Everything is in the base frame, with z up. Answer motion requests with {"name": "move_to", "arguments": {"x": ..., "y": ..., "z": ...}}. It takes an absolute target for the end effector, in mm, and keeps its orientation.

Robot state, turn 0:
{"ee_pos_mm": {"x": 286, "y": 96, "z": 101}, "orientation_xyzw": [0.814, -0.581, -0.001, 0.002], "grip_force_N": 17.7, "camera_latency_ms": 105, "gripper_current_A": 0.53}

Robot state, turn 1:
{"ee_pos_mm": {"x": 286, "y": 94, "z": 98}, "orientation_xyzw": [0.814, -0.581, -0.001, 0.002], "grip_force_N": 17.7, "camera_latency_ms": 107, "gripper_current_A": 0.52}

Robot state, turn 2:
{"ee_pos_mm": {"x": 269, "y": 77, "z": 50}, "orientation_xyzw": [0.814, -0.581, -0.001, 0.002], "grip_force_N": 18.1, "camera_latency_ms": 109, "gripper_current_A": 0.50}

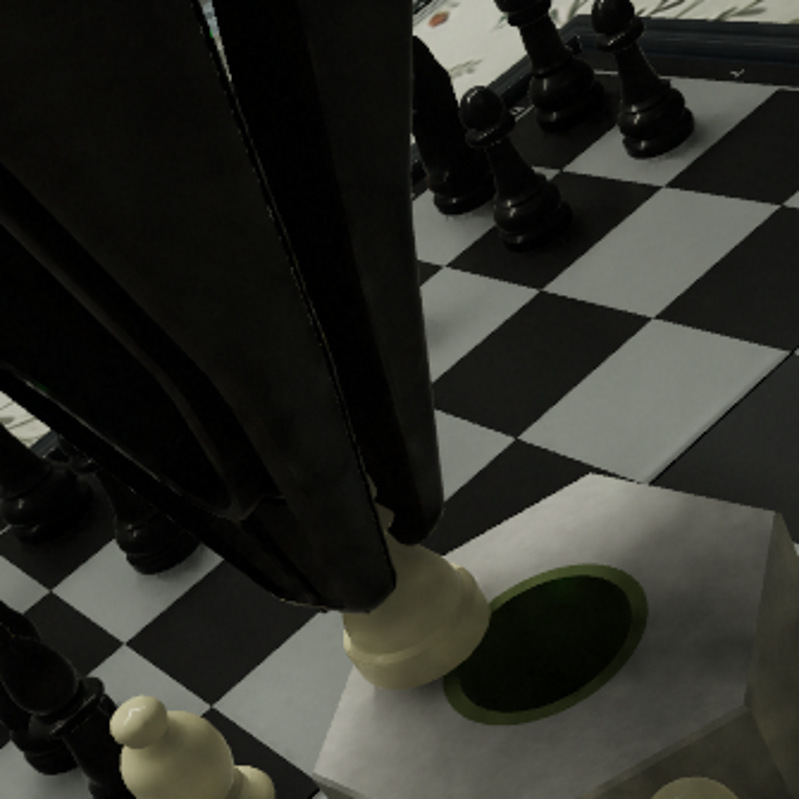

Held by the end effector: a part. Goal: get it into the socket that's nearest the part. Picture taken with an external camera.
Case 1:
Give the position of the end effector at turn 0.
{"x": 286, "y": 96, "z": 101}

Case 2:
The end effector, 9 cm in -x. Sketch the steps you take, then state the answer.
Now at {"x": 269, "y": 77, "z": 50}
Move by {"x": -90, "y": 0, "z": 0}
x: 269 - 90 = 179
y: 77 + 0 = 77
z: 50 + 0 = 50
=> {"name": "move_to", "arguments": {"x": 179, "y": 77, "z": 50}}
